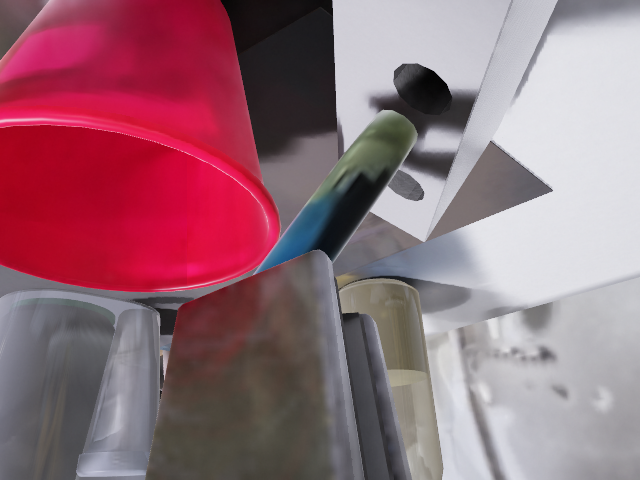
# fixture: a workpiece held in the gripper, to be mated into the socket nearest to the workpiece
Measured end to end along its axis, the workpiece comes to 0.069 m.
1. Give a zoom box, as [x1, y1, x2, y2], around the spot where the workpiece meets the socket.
[190, 20, 500, 330]
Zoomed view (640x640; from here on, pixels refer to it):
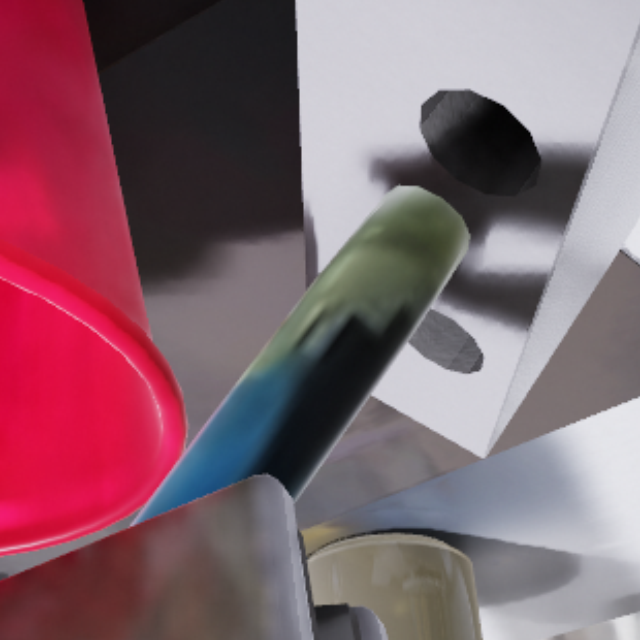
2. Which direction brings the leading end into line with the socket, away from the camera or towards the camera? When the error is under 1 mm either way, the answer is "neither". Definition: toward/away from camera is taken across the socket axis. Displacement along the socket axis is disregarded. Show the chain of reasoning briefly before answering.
Leading end at (427, 221), socket at (478, 144)
Gap along the axis ≈ 6.7 mm
Pushed straight in, it lands at (461, 174)
Its miss has a component of 34.2 px away from the camera
Scale that way ≈ 6.56 px/mm
Offset = 34.2 / 6.56 = 5.2 mm
Answer: Towards
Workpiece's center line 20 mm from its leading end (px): (315, 373)
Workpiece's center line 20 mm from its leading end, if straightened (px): (315, 373)
